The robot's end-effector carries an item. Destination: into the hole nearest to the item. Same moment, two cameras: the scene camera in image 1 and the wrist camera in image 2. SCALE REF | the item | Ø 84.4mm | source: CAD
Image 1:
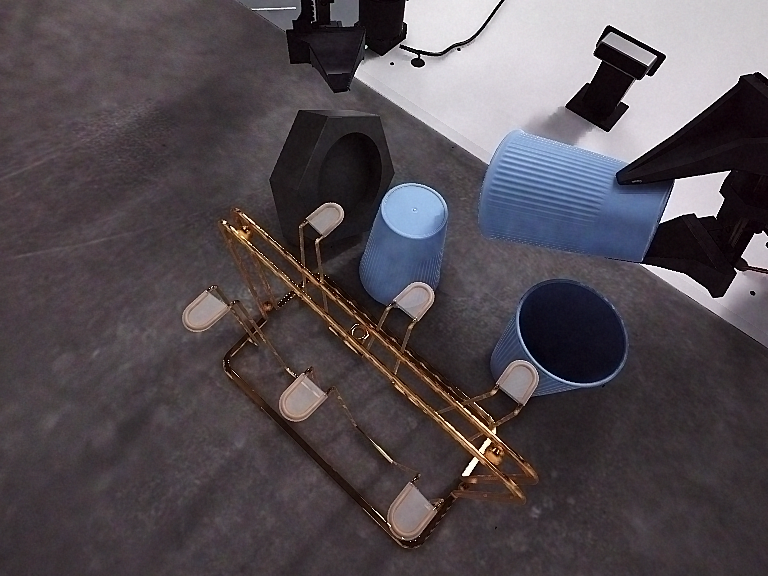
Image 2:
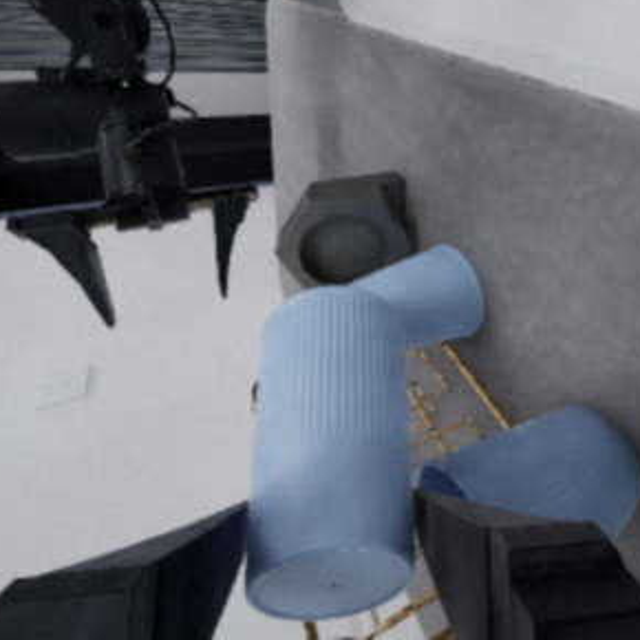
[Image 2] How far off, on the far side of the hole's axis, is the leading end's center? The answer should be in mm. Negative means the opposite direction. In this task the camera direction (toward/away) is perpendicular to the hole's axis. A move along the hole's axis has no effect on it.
-35
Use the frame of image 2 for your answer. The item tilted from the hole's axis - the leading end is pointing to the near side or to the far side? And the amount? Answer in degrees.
far side, 3 deg
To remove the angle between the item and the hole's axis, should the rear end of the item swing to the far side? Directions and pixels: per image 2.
yes
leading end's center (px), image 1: (503, 186)
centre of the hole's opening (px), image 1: (351, 180)
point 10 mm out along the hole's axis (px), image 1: (359, 183)
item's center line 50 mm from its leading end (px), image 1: (568, 201)
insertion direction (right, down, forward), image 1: [-0.76, -0.37, 0.54]
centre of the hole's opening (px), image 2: (344, 253)
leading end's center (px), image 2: (334, 342)
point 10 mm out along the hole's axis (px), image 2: (344, 259)
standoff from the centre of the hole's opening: 136 mm
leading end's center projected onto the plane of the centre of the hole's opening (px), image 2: (336, 222)
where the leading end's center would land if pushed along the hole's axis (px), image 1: (372, 152)
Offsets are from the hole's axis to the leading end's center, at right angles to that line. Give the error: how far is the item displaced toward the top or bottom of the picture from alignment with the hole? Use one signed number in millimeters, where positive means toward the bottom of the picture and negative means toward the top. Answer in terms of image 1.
-30 mm
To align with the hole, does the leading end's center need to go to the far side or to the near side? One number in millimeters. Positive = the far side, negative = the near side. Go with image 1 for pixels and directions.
-19
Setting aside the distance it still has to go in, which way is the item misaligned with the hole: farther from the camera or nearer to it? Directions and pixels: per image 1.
Farther
